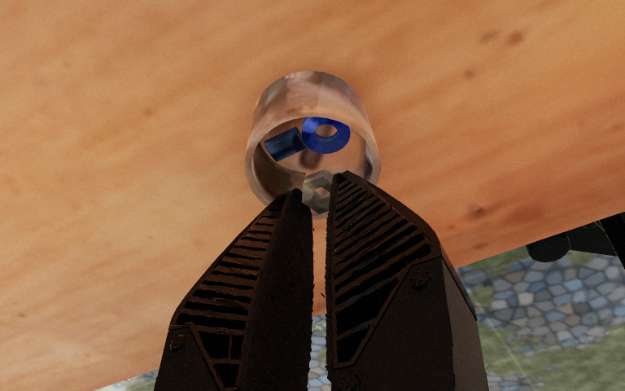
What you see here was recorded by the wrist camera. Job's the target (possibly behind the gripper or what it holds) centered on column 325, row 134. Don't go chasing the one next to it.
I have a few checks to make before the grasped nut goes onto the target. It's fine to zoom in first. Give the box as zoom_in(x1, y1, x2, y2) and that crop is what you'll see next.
zoom_in(260, 80, 420, 240)
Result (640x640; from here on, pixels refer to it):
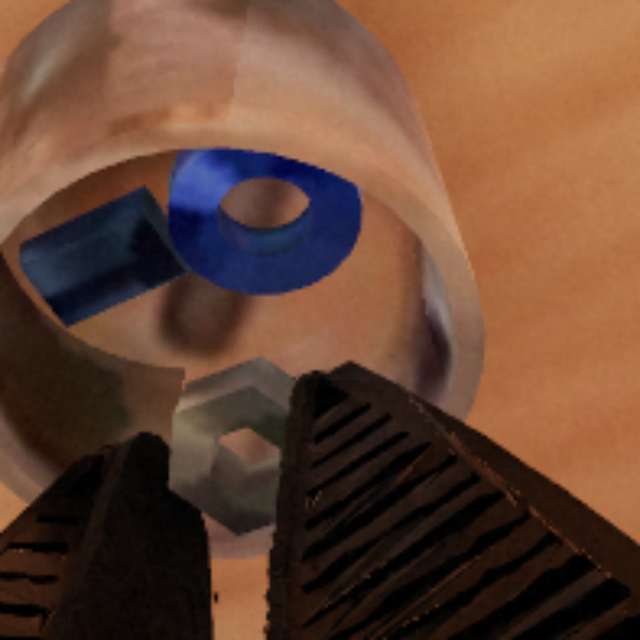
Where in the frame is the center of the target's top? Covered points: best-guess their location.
[264, 218]
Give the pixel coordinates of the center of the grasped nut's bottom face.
[254, 431]
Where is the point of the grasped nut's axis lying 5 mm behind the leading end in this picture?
[244, 462]
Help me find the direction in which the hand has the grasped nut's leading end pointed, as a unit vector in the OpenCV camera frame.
[0.17, -0.48, 0.86]
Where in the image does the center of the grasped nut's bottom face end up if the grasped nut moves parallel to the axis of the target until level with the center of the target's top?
[256, 280]
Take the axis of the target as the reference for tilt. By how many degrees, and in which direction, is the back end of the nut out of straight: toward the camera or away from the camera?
13.6°, toward the camera
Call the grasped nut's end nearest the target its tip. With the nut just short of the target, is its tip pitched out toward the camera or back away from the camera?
Back away from the camera
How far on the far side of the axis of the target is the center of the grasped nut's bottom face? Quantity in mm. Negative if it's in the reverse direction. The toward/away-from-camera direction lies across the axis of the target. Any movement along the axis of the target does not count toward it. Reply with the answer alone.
6.4
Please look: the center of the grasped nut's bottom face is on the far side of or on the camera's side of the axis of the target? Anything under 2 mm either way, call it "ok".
far side
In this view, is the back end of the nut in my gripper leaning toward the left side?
Yes
